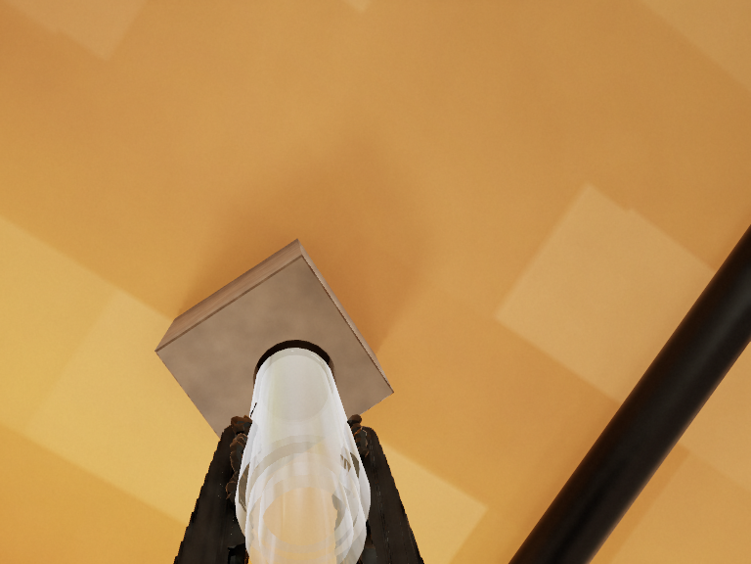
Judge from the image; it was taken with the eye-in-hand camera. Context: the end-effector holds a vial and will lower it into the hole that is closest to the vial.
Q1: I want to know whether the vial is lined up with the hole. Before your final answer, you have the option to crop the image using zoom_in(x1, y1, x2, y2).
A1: zoom_in(150, 244, 470, 564)
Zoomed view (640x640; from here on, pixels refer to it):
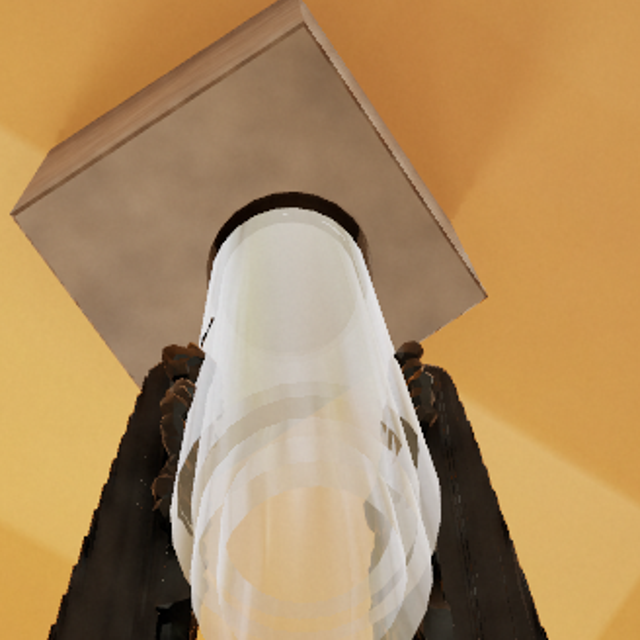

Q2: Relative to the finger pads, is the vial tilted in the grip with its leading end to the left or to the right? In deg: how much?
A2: 0 degrees

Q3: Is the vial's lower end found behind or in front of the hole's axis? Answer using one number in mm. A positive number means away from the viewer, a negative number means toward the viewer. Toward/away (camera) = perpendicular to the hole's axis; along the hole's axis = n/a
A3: -6

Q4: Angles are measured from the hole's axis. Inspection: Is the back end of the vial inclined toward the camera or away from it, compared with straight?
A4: The back end is inclined 5° toward the camera.

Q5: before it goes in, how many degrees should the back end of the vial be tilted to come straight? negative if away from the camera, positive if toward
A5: -5°

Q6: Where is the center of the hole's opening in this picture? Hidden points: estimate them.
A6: (290, 272)

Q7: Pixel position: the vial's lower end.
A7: (289, 283)

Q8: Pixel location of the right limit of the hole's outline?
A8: (373, 264)

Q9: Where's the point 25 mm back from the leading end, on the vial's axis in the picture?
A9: (293, 341)

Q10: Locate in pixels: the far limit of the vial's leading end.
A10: (295, 360)

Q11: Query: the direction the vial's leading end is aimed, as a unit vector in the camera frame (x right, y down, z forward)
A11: [-0.13, -0.07, 0.99]

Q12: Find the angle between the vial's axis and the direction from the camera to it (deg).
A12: 12

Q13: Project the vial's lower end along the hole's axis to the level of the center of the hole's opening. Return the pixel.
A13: (284, 224)

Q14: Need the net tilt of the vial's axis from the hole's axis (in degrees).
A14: 5

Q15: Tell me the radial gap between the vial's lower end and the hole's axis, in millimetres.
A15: 6
